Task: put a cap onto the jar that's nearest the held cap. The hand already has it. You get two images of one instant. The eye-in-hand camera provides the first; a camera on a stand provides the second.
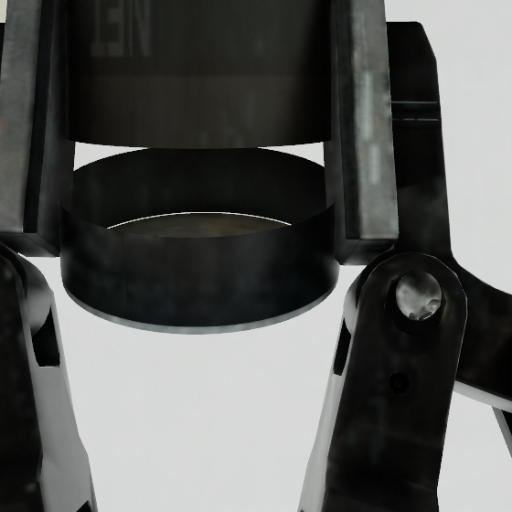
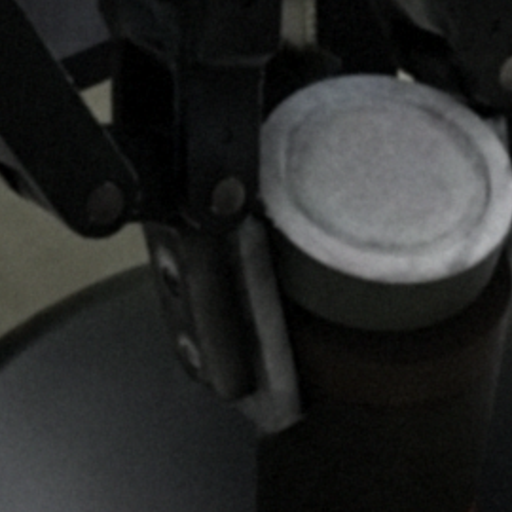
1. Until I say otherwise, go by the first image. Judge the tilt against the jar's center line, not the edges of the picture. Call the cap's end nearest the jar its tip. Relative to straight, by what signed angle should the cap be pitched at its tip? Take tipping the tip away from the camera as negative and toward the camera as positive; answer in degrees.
-11°
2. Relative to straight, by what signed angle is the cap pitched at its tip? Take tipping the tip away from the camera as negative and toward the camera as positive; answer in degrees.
+11°
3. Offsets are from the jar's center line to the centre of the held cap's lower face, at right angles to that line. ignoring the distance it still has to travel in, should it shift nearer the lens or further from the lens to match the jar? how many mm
further from the lens, 4 mm
